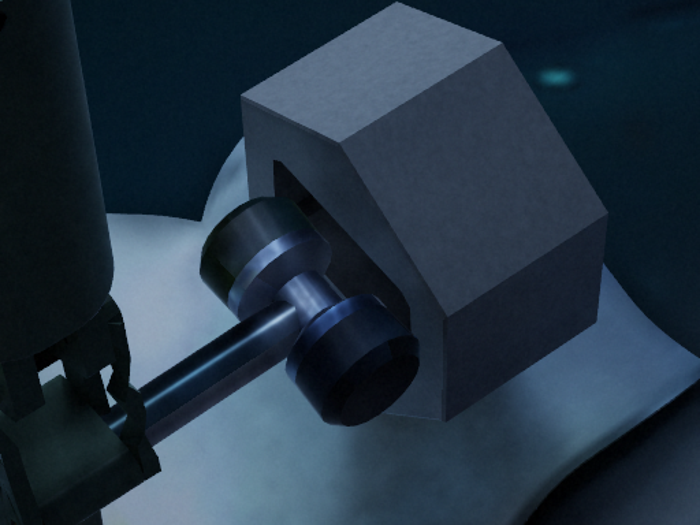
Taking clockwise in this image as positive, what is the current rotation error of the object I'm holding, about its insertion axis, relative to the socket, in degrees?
+3°
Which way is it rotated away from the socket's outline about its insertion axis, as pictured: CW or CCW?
CW
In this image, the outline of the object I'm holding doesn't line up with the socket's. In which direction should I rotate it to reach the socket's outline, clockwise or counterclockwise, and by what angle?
Counterclockwise, 3°.
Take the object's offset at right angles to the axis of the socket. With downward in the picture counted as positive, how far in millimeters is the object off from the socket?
+5.9 mm
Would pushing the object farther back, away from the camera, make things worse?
No
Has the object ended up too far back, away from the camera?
No
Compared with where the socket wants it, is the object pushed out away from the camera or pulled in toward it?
Pulled in
